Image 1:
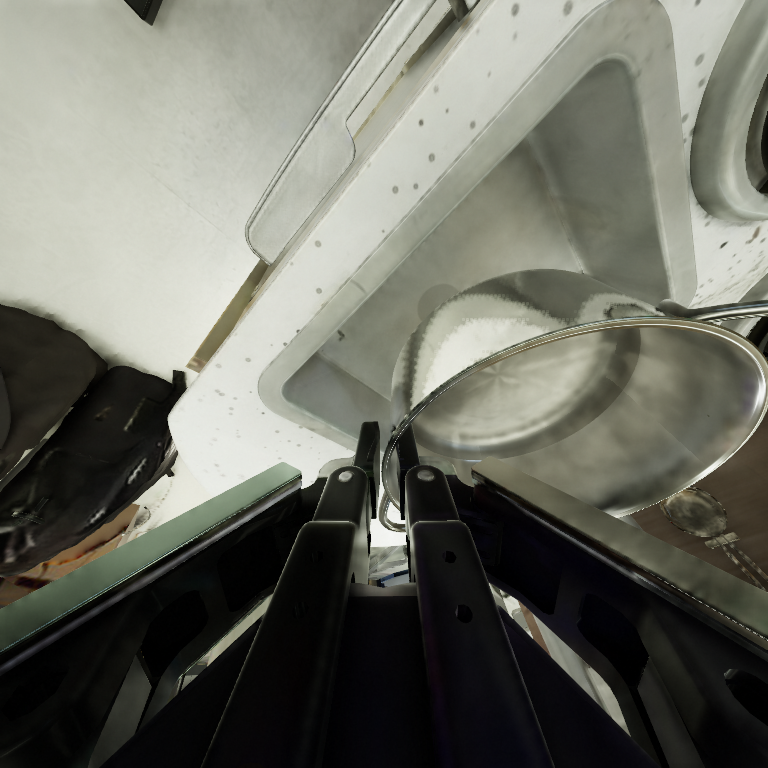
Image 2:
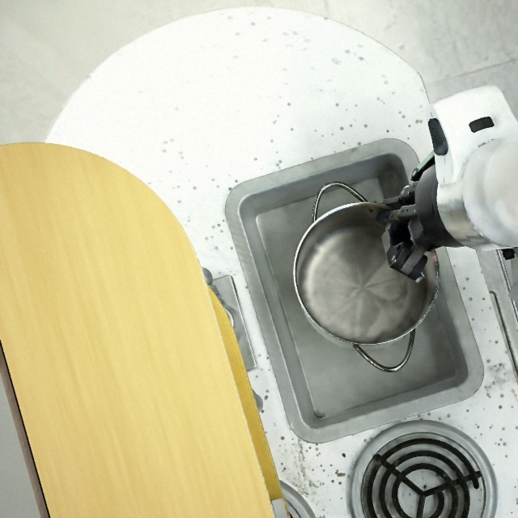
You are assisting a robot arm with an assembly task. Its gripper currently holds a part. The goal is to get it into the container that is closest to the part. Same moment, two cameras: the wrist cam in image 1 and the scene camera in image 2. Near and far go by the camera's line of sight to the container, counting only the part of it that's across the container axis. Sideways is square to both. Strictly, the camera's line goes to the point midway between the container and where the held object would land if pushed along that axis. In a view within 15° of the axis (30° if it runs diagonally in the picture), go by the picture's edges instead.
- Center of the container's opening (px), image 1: (475, 353)
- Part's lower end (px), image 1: (497, 373)
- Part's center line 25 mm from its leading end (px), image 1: (513, 405)
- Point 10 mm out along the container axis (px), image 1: (481, 361)
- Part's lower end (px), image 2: (362, 287)
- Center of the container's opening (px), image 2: (353, 289)
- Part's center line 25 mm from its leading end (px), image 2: (364, 281)
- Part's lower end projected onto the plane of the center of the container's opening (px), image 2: (362, 290)
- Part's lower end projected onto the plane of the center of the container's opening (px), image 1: (473, 342)
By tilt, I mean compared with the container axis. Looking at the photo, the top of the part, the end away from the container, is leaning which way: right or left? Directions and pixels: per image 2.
right
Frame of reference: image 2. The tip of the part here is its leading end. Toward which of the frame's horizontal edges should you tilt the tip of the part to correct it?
Toward the top edge
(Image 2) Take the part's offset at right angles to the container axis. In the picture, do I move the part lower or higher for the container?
Move it higher in the picture.
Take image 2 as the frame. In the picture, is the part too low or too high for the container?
It's too low in the picture.
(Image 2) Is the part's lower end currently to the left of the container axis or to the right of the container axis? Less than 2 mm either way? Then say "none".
Right
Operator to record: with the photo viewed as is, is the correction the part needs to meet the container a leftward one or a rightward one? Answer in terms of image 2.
Leftward
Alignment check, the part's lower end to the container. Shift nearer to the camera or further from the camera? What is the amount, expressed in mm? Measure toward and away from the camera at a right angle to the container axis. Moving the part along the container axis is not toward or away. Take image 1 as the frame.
Further, 8 mm
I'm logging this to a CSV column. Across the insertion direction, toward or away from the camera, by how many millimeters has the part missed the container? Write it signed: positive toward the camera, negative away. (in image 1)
8
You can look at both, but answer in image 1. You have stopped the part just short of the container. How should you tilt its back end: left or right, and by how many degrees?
Right, 6.1°
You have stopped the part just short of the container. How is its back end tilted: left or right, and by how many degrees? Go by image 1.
Left, 6.1°
